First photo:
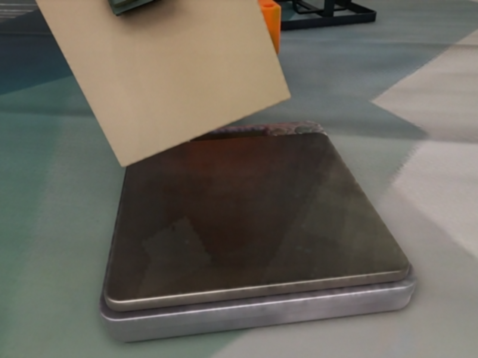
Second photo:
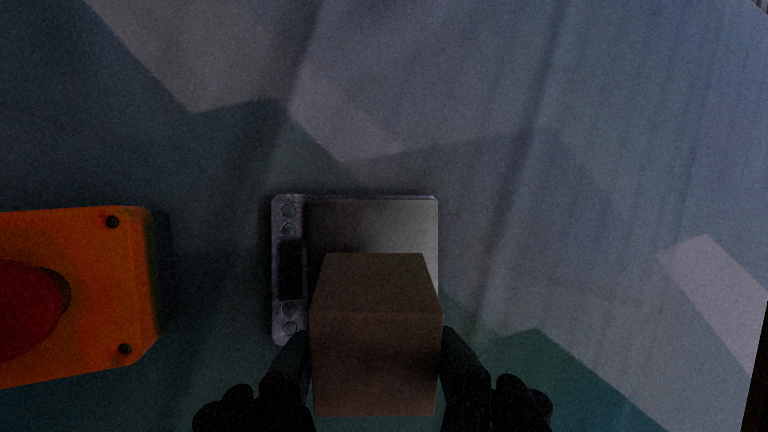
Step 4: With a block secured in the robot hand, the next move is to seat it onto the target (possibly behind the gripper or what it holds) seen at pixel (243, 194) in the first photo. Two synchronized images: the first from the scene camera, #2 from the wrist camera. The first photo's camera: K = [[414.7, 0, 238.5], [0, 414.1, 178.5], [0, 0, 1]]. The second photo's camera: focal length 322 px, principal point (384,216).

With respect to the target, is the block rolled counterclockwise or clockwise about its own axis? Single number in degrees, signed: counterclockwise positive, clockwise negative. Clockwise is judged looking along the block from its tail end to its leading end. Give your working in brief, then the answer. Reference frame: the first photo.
Across its leading end, its midline runs from (134,146) to (276,87)
Matched to the target, that would run from (134,145) to (276,88)
So it's rolled about 2° counterclockwise
Answer: 2

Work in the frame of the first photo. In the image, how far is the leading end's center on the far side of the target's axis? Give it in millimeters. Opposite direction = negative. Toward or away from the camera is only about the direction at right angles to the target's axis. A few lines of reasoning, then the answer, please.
The first photo: leading end at (204,117), target at (243,194)
The second photo: leading end at (373,295), target at (377,266)
Let g be the gap along the axis, d the offset away from the first photo's camera, and s the offset to the right in the first photo
s ≈ -13.7 mm
In the first photo it looks 30.5 mm out along the axis: 0.81 g + 0.58 d + 0.03 s = 30.5
In the second photo it looks 7.2 mm out along the axis: 0.32 g - 0.84 d - 0.44 s = 7.2
Solving: g = 30.8 mm, d = 10.3 mm
Answer: 10.3

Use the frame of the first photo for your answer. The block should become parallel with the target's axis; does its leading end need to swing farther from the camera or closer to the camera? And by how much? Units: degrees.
14° farther

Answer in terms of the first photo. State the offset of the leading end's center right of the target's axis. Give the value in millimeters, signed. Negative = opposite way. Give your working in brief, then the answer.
Leading end at (204,117), target at (243,194)
Gap along the axis ≈ 30.6 mm
Pushed straight on, it lands at (210,181)
Its miss has a component of 32.3 px left
Scale that way ≈ 2.37 px/mm
Offset = 32.3 / 2.37 = 13.6 mm
Answer: -13.6

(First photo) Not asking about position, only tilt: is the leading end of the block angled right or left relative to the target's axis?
Right

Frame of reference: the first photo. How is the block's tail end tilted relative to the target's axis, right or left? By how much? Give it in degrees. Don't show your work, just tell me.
19° left

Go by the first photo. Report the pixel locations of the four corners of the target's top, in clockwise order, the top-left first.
(131,145), (325,129), (417,270), (98,306)

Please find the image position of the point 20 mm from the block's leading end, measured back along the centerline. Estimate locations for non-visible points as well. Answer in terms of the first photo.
(184,68)

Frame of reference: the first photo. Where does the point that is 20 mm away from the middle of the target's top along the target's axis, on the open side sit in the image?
(241,152)

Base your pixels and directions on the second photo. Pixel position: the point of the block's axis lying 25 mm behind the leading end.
(374,319)

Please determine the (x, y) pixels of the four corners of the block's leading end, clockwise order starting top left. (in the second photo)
(325,252), (422,252), (417,333), (328,334)

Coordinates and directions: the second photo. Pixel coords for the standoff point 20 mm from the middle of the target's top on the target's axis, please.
(385,270)

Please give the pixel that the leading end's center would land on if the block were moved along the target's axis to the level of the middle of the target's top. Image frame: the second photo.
(362,284)

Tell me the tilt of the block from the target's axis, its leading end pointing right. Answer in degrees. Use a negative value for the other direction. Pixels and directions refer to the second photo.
14

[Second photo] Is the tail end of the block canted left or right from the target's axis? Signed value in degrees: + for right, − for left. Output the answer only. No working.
-14
